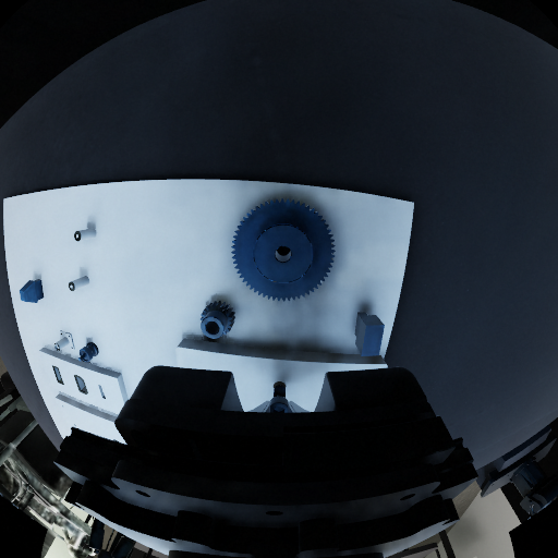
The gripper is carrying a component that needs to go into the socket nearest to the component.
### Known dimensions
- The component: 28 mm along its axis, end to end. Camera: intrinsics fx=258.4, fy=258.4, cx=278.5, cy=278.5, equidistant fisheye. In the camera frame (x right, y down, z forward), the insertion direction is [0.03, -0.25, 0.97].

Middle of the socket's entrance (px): (279, 386)
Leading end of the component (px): (279, 389)
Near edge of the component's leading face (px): (279, 384)
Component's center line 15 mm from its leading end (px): (279, 400)
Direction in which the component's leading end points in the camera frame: [0.02, -0.08, 1.00]
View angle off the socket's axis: 38 degrees
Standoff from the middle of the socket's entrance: 3 mm
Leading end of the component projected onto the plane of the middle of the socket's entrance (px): (279, 386)
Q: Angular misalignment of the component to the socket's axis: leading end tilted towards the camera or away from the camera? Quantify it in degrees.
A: 10 degrees away
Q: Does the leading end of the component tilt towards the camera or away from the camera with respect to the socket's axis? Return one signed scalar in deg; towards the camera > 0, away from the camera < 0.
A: -10
